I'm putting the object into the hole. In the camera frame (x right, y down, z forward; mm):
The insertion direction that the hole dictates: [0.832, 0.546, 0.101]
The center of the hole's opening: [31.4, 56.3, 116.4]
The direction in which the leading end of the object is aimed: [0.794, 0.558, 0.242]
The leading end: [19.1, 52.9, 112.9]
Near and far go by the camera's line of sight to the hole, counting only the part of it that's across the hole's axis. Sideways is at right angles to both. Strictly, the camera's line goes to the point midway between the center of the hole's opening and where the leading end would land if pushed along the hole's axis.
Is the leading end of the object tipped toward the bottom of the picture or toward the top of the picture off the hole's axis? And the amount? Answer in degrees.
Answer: 0.6° up
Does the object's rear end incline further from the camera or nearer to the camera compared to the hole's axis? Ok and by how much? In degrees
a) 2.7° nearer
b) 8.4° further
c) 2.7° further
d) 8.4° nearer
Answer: d
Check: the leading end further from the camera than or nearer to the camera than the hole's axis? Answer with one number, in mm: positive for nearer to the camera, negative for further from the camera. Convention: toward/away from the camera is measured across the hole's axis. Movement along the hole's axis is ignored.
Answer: 1.0
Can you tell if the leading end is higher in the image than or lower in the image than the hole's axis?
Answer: lower
